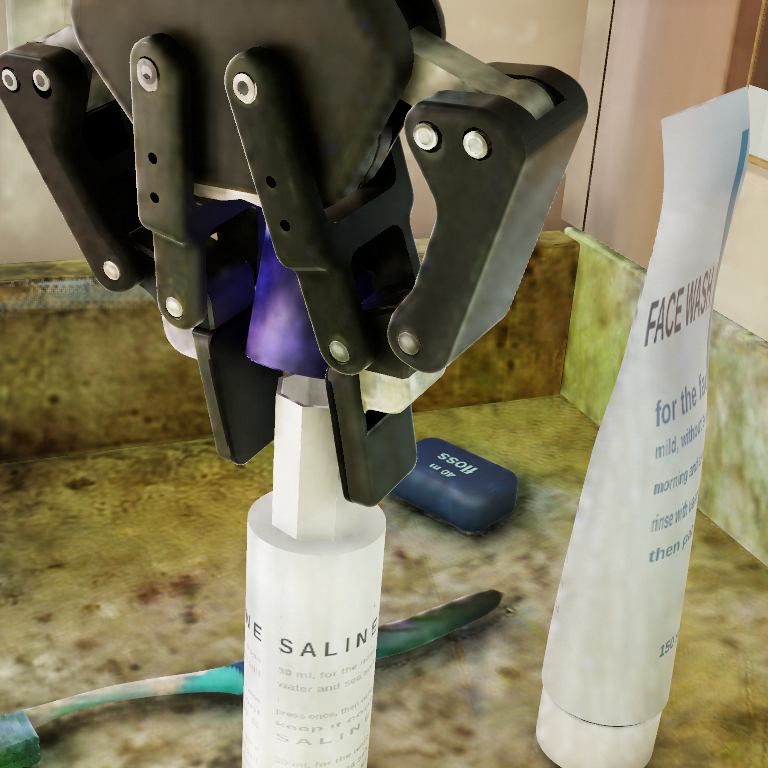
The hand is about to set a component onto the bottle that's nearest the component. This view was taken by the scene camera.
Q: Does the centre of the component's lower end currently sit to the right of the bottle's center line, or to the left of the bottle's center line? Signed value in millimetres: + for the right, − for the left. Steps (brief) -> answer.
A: Leading end at [319, 365], bottle at [323, 387]
Gap along the axis ≈ 6.6 mm
Pushed straight on, it lands at [317, 390]
Its miss has a component of 5.1 px to the left
Scale that way ≈ 4.18 px/mm
Offset = 5.1 / 4.18 = 1.2 mm
=> -1.2
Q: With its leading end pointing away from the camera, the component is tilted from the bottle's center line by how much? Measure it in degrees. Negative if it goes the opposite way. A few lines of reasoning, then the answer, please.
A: Leading end at [319, 365]
10 mm back along its center line: [325, 324]
If it were straight, that would be at [321, 326]
The difference has a component of 3.9 px further from the camera
At about 1.6 px/mm, that's 3.9 / 1.6 = 2.4 mm
Its top leans asin(2.4 / 10) = 14° that way, so its leading end points nearer to the camera
=> -14
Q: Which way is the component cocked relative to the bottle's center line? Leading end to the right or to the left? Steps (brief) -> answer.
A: Leading end at [319, 365]
10 mm back along its center line: [325, 324]
If it were straight, that would be at [321, 326]
The difference has a component of 4.7 px to the right
At about 4.28 px/mm, that's 4.7 / 4.28 = 1.1 mm
Its top leans asin(1.1 / 10) = 6° that way, so its leading end points to the left
=> left
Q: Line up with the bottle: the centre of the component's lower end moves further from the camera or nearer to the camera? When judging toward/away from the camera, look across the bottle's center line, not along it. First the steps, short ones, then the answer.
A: Leading end at [319, 365], bottle at [323, 387]
Gap along the axis ≈ 6.6 mm
Pushed straight on, it lands at [317, 390]
Its miss has a component of 3.4 px nearer to the camera
Scale that way ≈ 1.77 px/mm
Offset = 3.4 / 1.77 = 1.9 mm
=> further
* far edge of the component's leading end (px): [318, 353]
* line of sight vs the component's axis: 80°
